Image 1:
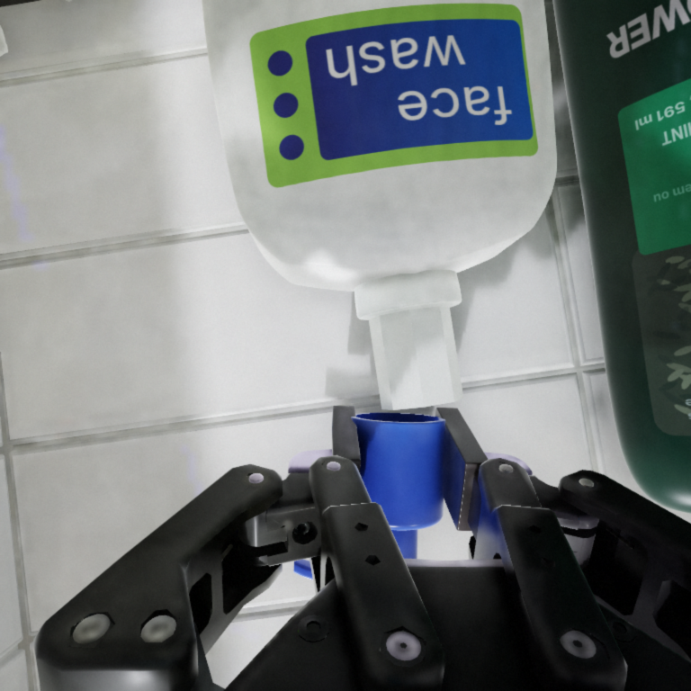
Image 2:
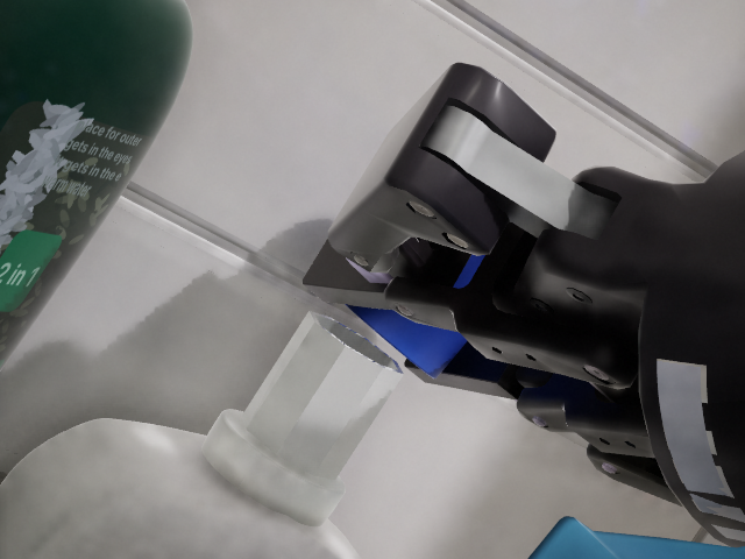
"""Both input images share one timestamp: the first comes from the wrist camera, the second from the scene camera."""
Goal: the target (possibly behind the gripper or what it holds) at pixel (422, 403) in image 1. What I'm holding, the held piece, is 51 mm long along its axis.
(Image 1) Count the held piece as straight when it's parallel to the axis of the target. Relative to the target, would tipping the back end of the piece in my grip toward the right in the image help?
Yes
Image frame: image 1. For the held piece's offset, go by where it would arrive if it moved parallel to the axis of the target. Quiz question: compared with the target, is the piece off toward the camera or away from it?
Away from it
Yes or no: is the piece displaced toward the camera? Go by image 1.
No
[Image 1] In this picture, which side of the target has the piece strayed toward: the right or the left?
It has strayed toward the left.
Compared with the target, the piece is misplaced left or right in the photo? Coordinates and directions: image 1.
Left
